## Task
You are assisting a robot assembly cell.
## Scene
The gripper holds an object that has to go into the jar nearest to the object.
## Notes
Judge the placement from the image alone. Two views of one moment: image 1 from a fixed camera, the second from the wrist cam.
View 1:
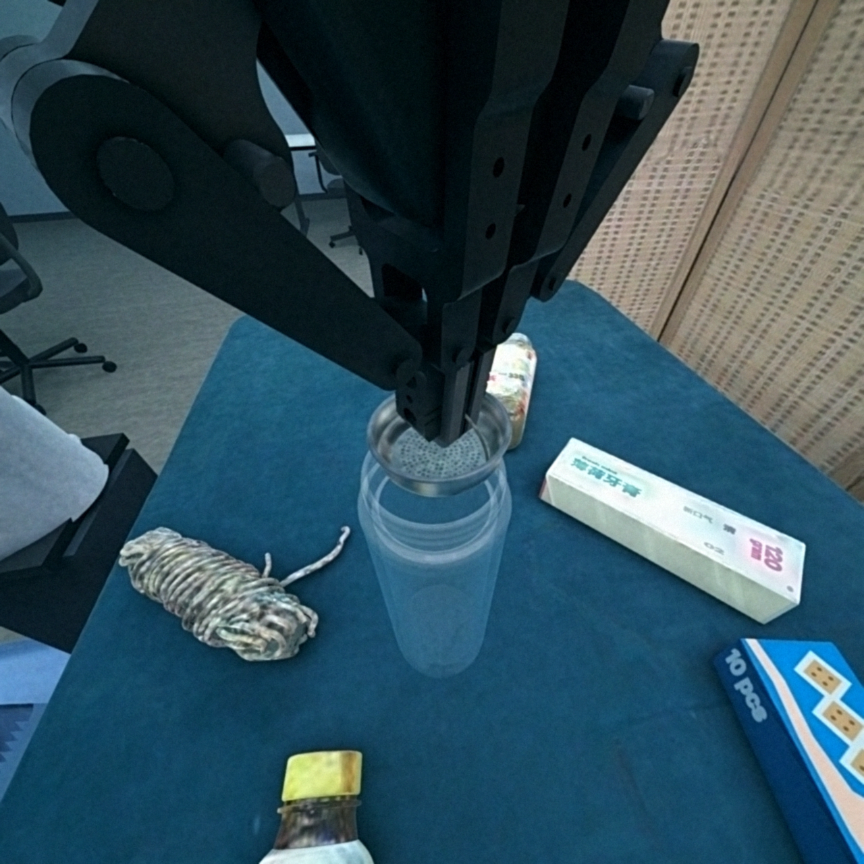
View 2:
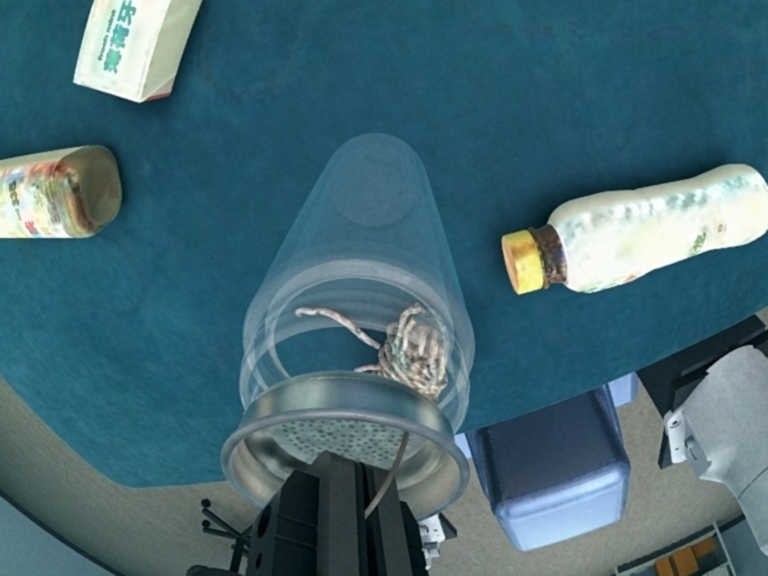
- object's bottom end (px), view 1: (440, 452)
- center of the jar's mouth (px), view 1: (433, 465)
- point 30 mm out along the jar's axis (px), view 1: (430, 408)
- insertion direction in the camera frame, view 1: [0.03, 0.72, 0.69]
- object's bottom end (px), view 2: (347, 430)
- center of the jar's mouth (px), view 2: (351, 412)
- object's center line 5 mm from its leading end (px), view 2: (346, 448)
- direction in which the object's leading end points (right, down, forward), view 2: [-0.01, -0.56, 0.83]
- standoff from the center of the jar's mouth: 8 mm
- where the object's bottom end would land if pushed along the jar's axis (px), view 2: (349, 404)
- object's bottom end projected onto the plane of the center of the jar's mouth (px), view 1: (440, 466)
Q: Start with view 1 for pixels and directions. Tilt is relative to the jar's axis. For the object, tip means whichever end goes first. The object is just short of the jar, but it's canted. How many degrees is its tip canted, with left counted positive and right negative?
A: -2°
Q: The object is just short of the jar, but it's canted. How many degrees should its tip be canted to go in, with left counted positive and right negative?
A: +2°
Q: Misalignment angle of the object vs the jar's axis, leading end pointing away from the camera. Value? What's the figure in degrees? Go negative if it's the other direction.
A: 1
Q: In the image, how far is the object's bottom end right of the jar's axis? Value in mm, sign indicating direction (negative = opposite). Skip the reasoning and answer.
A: 3
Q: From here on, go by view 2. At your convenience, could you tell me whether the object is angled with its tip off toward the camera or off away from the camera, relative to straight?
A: Toward
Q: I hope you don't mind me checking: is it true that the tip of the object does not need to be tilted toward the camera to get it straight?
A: Yes
